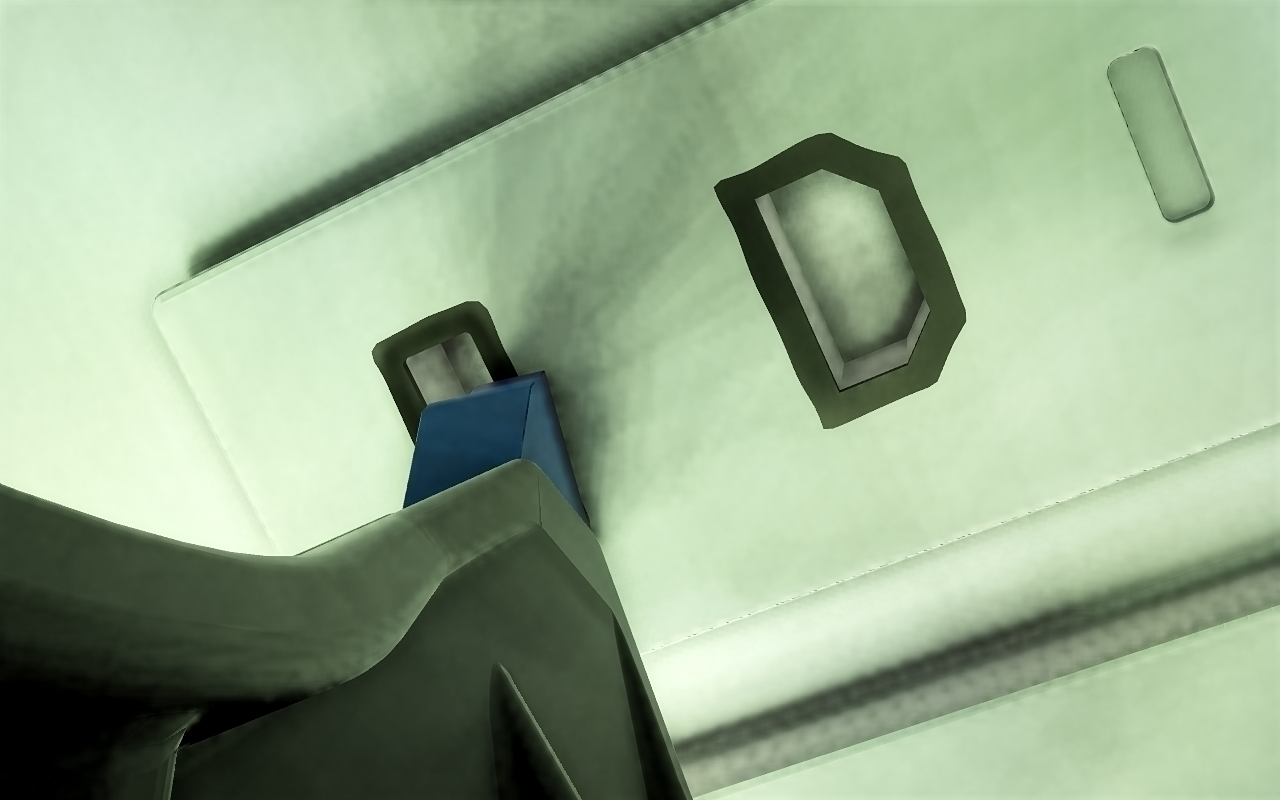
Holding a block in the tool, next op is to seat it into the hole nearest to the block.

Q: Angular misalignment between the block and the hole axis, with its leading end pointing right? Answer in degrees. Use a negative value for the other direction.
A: -4
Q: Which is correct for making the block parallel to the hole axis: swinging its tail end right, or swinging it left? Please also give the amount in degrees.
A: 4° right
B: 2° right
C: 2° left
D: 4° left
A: D
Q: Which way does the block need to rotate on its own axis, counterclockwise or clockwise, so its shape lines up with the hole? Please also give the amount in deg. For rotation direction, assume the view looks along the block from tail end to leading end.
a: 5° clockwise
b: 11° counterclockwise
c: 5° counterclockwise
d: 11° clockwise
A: b
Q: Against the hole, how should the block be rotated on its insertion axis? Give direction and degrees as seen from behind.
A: Anticlockwise 11°
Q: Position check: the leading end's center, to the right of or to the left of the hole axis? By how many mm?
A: Right, 5.6 mm
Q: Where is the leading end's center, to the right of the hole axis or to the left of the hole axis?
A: Right
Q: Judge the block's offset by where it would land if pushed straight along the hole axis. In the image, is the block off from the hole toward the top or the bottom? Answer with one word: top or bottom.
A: bottom
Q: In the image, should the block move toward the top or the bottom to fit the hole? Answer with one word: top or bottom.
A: top
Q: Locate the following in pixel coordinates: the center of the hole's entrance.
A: (480, 439)
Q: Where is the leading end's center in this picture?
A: (537, 472)
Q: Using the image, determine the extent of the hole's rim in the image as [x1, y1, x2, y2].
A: [400, 329, 560, 545]
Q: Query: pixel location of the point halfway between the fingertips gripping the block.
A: (484, 528)
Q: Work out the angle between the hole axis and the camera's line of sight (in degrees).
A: 24°
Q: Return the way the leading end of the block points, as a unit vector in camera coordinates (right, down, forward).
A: [0.11, -0.27, 0.96]
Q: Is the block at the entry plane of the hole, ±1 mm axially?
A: Yes
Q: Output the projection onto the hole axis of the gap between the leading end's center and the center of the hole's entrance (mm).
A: 0.9 mm
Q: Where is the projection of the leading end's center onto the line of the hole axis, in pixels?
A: (477, 442)
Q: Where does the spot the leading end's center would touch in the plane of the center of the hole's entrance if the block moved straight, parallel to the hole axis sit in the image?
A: (540, 470)
